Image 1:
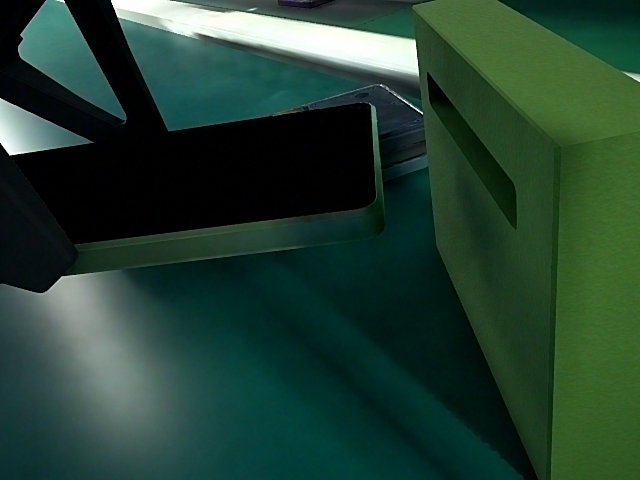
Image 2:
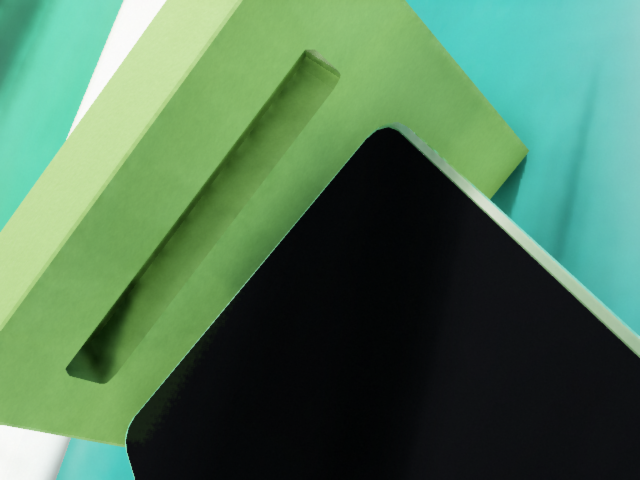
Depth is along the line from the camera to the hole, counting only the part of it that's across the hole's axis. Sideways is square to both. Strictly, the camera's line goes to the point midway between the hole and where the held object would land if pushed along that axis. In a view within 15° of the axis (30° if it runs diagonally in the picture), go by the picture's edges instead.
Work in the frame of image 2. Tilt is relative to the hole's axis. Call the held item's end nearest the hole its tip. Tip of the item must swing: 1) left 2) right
1

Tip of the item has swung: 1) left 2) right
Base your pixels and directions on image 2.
2

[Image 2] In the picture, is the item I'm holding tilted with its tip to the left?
No

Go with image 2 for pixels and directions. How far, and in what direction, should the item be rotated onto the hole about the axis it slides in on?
4 degrees clockwise

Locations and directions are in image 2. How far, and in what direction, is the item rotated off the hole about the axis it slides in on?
4 degrees counterclockwise

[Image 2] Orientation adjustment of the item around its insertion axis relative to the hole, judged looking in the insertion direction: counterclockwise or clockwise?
clockwise

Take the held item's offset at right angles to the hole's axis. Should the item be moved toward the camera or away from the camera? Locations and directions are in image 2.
toward the camera

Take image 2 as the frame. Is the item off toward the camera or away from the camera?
away from the camera
